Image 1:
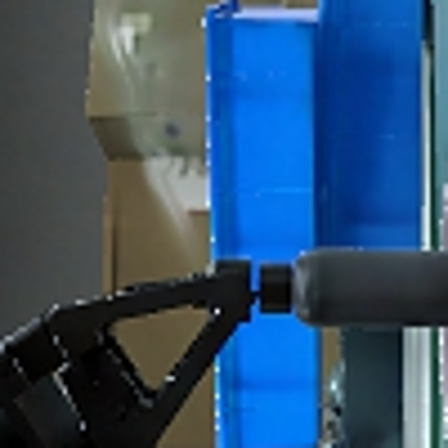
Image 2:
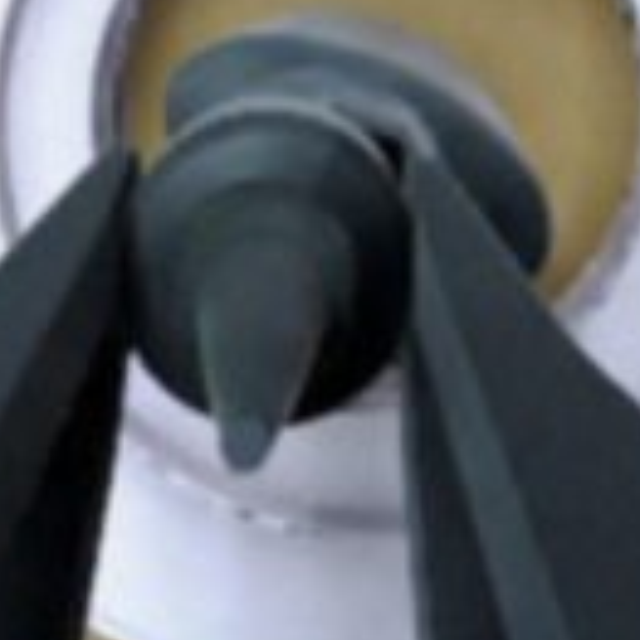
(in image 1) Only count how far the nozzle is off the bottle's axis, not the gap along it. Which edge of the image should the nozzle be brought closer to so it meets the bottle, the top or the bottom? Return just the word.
top
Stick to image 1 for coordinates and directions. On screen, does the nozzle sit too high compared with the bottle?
No
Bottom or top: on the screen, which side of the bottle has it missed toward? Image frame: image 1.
bottom
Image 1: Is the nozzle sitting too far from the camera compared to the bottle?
Yes
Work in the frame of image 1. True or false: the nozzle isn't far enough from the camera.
False
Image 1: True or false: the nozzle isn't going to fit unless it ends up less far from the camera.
True
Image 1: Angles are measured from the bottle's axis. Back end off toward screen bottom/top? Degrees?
Toward screen top, 2°
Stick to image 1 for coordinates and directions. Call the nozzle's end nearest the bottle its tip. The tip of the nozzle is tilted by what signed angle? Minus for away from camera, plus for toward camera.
-6°
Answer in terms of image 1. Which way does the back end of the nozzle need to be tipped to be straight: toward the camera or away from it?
The back end needs to be tipped away from the camera.
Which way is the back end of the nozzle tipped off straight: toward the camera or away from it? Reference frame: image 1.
The back end is tipped toward the camera.
